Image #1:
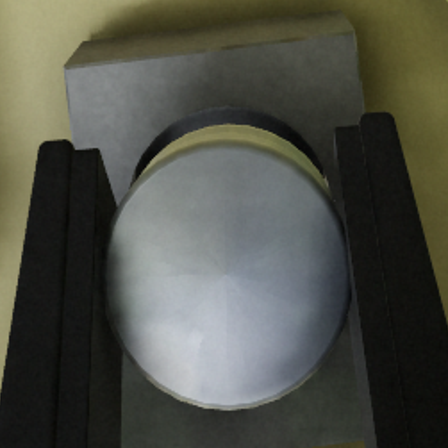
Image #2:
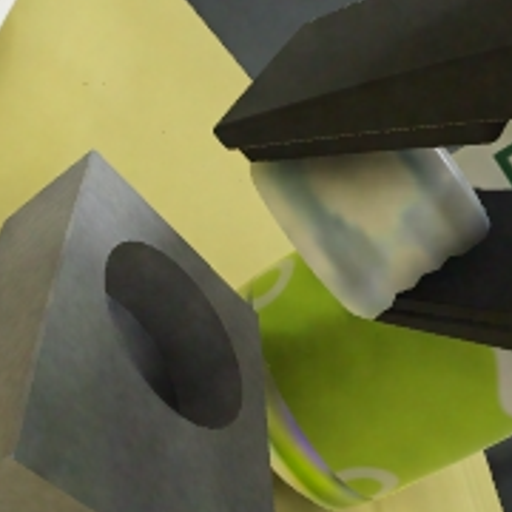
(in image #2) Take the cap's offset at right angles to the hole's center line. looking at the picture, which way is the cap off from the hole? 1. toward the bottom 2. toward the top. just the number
2
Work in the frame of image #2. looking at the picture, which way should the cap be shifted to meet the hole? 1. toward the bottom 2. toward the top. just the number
1
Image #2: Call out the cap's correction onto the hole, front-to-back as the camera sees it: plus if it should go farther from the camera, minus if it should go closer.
-3.7 mm
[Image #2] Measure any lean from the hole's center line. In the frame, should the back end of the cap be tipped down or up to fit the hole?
down
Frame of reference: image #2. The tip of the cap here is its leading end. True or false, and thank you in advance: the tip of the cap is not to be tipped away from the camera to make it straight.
False
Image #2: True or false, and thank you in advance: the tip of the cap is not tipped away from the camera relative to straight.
True
